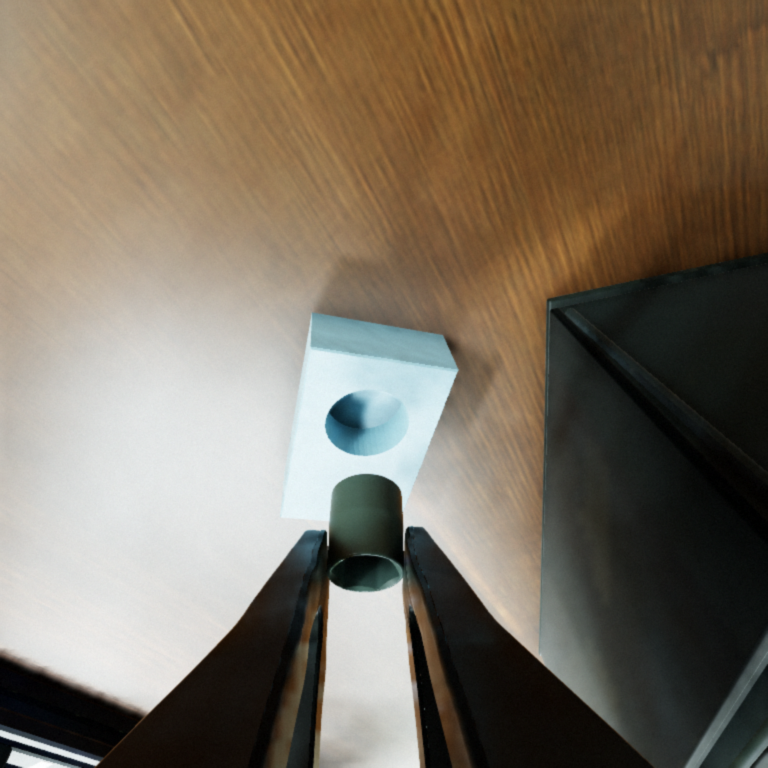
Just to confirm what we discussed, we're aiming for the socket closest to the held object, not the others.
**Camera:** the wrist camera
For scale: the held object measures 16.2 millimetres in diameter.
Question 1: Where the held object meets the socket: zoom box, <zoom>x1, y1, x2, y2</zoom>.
<zoom>210, 310, 530, 630</zoom>
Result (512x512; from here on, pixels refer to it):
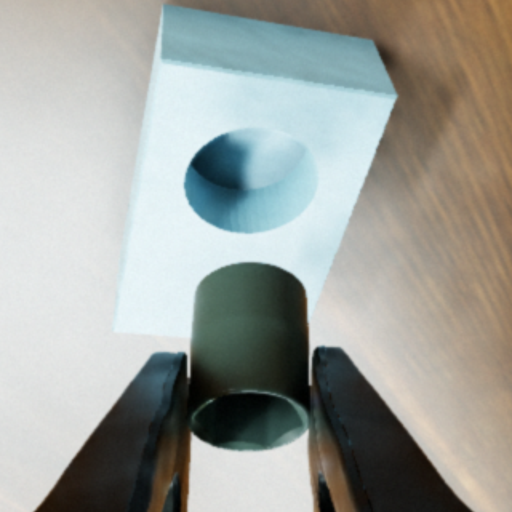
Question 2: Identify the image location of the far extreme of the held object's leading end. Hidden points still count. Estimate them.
(255, 328)
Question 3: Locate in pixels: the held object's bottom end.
(250, 295)
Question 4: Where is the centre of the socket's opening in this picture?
(252, 183)
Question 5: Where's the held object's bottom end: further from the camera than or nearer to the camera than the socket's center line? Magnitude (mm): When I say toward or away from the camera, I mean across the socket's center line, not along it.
Further, 6.0 mm
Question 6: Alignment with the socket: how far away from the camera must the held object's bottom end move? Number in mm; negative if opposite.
-6.0
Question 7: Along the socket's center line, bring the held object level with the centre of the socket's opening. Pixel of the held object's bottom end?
(242, 213)
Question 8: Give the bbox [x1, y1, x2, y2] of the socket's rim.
[184, 127, 319, 233]
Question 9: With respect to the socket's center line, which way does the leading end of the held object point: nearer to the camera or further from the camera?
Nearer
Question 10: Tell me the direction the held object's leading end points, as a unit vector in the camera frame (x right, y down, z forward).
[-0.02, -0.64, 0.77]
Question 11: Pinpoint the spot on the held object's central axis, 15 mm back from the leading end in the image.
(249, 392)
